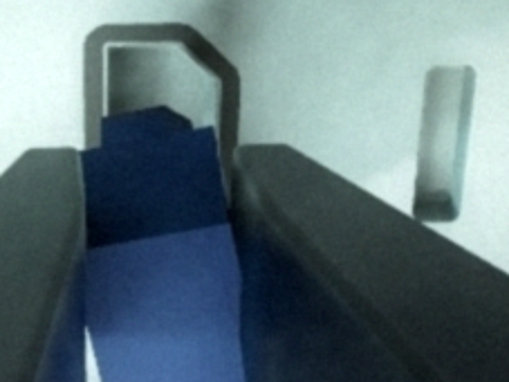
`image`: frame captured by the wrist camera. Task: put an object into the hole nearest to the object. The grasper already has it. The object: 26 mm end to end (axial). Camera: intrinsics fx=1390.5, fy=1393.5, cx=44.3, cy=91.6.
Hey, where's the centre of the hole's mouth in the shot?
x=160, y=136
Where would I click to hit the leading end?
x=161, y=187
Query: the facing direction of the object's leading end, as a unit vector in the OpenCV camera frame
[0.04, -0.42, 0.91]
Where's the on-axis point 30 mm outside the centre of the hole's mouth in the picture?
x=180, y=309
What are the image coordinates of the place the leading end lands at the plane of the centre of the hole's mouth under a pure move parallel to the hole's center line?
x=158, y=160
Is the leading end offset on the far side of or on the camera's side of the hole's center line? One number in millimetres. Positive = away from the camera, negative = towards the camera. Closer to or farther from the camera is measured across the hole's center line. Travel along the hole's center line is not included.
2.6
